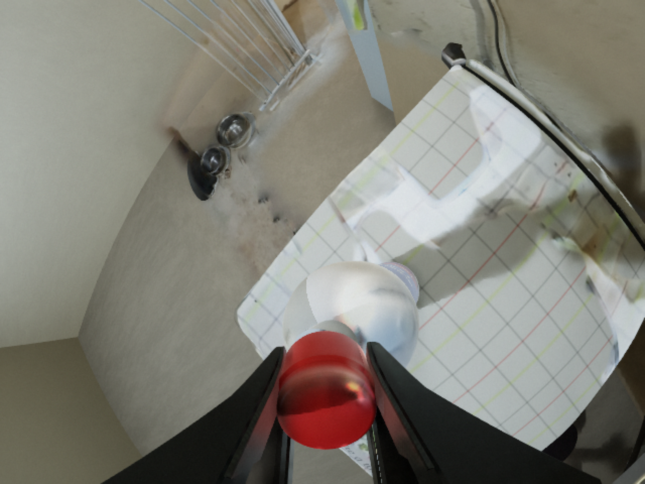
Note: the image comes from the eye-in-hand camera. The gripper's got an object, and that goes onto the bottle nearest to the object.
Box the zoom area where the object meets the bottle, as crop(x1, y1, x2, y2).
crop(220, 260, 420, 460)
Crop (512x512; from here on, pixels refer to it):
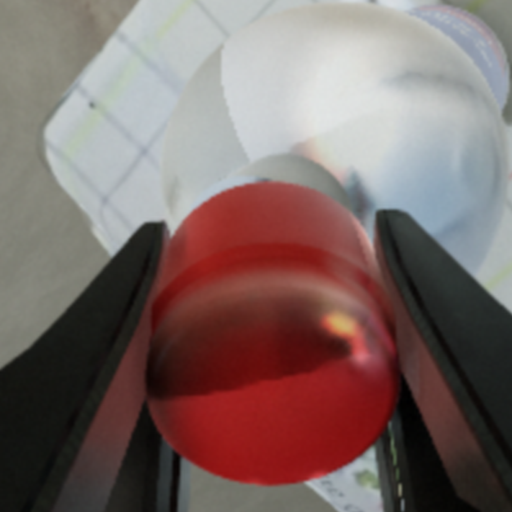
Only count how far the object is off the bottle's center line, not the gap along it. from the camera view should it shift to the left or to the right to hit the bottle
to the left
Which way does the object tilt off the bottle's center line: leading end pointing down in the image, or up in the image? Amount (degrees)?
up, 4°
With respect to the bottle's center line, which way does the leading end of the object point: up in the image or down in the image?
up
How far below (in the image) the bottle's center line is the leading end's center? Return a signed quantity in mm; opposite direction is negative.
0
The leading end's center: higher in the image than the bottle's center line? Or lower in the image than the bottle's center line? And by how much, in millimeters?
0 mm
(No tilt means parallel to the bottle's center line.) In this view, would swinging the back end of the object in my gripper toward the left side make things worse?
No
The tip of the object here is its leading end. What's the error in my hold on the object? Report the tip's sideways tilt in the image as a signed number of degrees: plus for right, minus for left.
-20°
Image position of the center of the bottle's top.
(252, 248)
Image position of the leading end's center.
(270, 275)
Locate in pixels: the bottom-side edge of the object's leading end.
(269, 362)
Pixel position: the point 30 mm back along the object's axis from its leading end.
(274, 403)
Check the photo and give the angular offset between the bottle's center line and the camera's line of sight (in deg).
28°
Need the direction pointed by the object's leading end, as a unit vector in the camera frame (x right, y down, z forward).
[0.00, -0.02, 1.00]
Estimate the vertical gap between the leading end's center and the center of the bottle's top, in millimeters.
9 mm
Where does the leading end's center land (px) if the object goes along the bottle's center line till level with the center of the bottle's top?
(290, 254)
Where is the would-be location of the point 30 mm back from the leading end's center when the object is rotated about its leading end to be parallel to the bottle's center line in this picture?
(167, 374)
